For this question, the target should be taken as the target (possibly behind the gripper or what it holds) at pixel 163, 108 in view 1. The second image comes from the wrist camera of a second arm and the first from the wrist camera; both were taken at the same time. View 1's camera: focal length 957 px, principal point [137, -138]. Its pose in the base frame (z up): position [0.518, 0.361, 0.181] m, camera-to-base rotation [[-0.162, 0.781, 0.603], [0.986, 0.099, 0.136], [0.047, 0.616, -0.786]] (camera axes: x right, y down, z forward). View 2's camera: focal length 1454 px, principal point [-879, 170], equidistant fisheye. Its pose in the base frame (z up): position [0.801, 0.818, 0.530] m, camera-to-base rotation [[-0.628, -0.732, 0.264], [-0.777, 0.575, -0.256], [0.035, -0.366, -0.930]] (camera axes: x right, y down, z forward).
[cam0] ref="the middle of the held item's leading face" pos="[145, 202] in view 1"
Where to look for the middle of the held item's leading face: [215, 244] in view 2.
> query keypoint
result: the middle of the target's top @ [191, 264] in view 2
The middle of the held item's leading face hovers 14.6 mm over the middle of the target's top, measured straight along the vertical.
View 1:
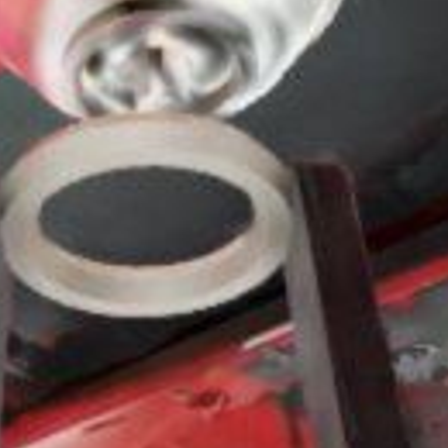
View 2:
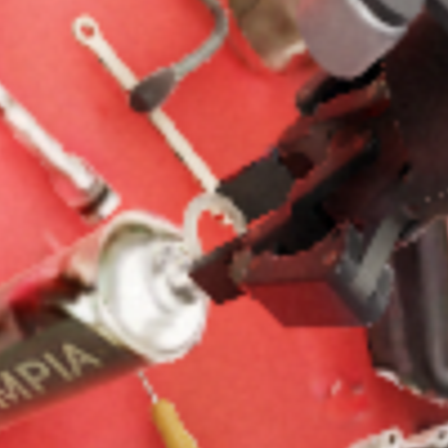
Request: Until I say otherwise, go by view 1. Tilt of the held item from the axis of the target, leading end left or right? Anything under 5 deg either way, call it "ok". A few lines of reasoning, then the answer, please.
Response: Leading end at [145, 202]
10 mm back along its center line: [148, 272]
If it were straight, that would be at [150, 273]
The difference has a component of 1.5 px left
At about 7.92 px/mm, that's 1.5 / 7.92 = 0.2 mm
Its rear end leans asin(0.2 / 10) = 1° that way, so its leading end points right
Final answer: ok
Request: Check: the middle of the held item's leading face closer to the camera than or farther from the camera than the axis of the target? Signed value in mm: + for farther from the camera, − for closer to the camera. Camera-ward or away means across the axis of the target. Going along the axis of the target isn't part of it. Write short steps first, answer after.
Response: View 1: leading end at [145, 202], target at [163, 108]
View 2: leading end at [215, 244], target at [191, 264]
Let g be the gap along the axis, d the offset away from view 1's camera, and s the offset to the right in view 1
s ≈ -3.4 mm
In view 1 it looks 12.0 mm out along the axis: 0.8 g + 0.61 d + 0.01 s = 12.0
In view 2 it looks 12.3 mm out along the axis: 0.73 g - 0.38 d - 0.57 s = 12.3
Solving: g = 14.5 mm, d = 0.7 mm
Final answer: 0.7
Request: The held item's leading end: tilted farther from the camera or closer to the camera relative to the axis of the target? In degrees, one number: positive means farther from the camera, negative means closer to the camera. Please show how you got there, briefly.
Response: If it were straight, the held item would be seen about 58° from end-on
It's seen about 56° from end-on
Its rear end leans 58 - 56 = 2° closer to the camera, so its leading end points farther from the camera
Final answer: 2
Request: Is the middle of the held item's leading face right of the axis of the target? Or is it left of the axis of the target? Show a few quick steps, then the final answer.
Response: Leading end at [145, 202], target at [163, 108]
Gap along the axis ≈ 14.6 mm
Pushed straight on, it lands at [140, 113]
Its miss has a component of 23.4 px left
Scale that way ≈ 6.83 px/mm
Offset = 23.4 / 6.83 = 3.4 mm
Final answer: left
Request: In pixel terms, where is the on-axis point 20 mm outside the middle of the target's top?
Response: [174, 235]
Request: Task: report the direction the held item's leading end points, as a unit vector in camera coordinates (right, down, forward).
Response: [-0.03, -0.60, 0.80]
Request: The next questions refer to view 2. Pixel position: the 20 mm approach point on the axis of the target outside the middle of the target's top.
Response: [222, 247]
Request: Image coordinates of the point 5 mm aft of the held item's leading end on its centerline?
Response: [223, 240]
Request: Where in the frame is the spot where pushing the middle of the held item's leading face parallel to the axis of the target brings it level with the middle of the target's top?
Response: [192, 256]
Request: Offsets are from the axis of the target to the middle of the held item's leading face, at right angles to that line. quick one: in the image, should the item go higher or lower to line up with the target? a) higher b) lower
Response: b
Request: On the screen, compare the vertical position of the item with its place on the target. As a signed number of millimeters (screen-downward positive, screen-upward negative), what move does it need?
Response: +2.5 mm
